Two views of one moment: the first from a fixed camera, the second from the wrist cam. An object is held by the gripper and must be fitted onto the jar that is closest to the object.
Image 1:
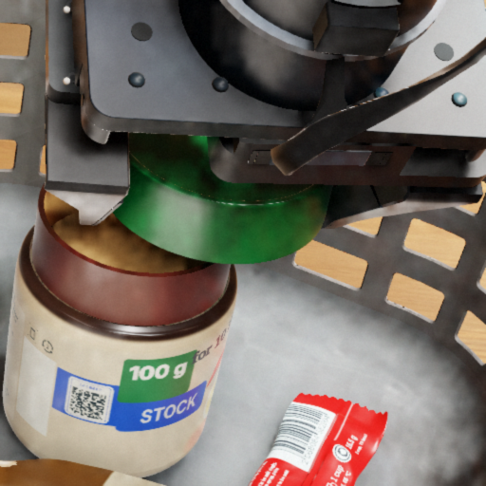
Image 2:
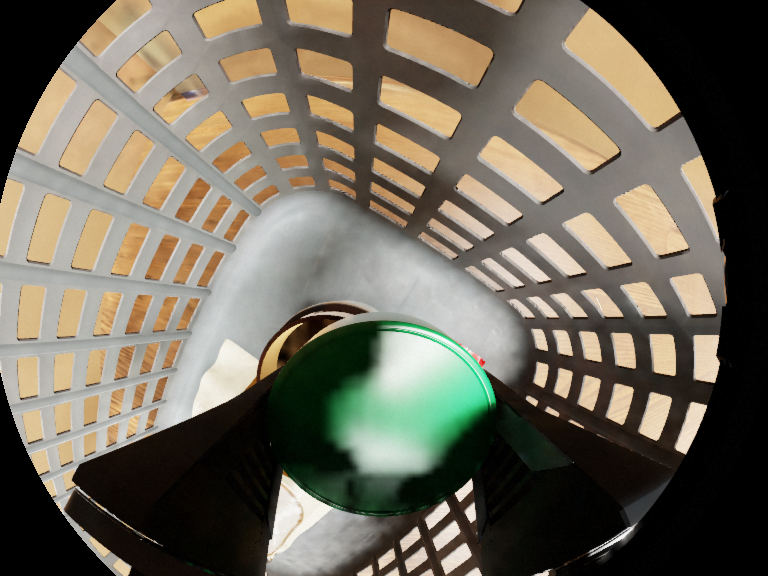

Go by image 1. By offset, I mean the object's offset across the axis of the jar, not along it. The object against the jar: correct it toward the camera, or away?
toward the camera
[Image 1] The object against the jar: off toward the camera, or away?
away
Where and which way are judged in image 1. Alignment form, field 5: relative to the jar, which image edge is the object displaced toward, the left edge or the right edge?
Right edge
